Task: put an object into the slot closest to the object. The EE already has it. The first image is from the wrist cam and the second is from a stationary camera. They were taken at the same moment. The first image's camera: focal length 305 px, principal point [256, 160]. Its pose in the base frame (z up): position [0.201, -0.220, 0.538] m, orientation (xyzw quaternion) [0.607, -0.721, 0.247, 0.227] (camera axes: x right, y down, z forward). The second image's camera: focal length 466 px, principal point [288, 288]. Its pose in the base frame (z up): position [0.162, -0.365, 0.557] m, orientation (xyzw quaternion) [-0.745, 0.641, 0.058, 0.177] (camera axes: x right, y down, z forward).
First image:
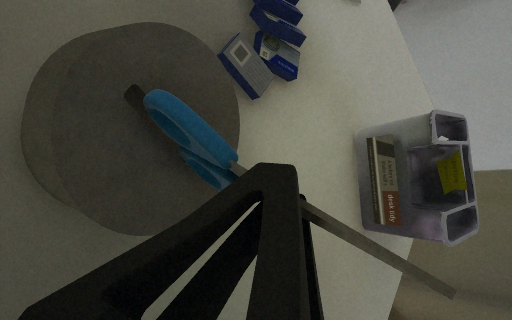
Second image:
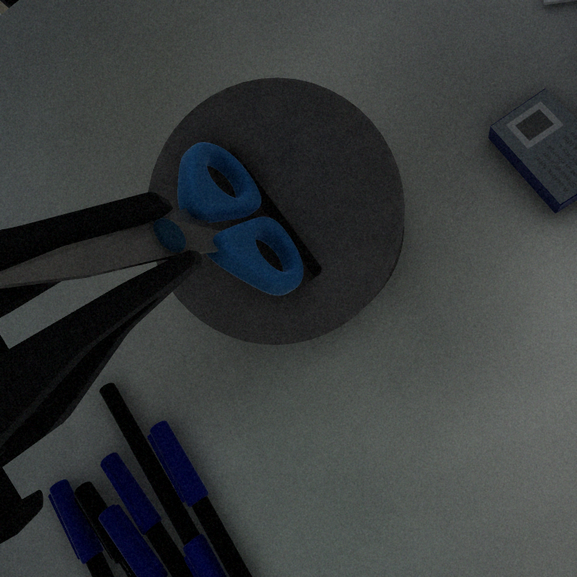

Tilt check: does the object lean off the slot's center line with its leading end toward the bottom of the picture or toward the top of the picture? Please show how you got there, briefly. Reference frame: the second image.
Leading end at [266, 214]
50 mm back along its center line: [207, 228]
If it were straight, that would be at [228, 205]
The difference has a component of 22.7 px toward the bottom of the picture
At about 3.34 px/mm, that's 22.7 / 3.34 = 6.8 mm
Its back end leans asin(6.8 / 50) = 8° that way, so its leading end points toward the top of the picture
Answer: up
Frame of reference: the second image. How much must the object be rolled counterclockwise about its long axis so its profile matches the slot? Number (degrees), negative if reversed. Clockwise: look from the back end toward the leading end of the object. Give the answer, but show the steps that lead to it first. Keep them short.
Across its leading end, its midline runs from [237, 169] to [294, 257]
Matched to the slot, that would run from [235, 172] to [297, 255]
So it's rolled about 4° clockwise
Answer: 4
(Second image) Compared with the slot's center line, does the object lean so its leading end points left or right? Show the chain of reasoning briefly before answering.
Leading end at [266, 214]
50 mm back along its center line: [207, 228]
If it were straight, that would be at [228, 205]
The difference has a component of 22.5 px left
At about 3.16 px/mm, that's 22.5 / 3.16 = 7.1 mm
Its back end leans asin(7.1 / 50) = 8° that way, so its leading end points right
Answer: right
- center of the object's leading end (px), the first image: [173, 135]
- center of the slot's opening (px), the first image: [170, 134]
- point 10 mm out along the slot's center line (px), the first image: [182, 137]
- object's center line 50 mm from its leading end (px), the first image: [232, 168]
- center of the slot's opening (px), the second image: [268, 215]
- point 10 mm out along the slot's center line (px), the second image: [263, 214]
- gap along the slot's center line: 3.1 mm
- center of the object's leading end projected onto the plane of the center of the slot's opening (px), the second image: [268, 214]
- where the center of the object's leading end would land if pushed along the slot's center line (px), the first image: [169, 134]
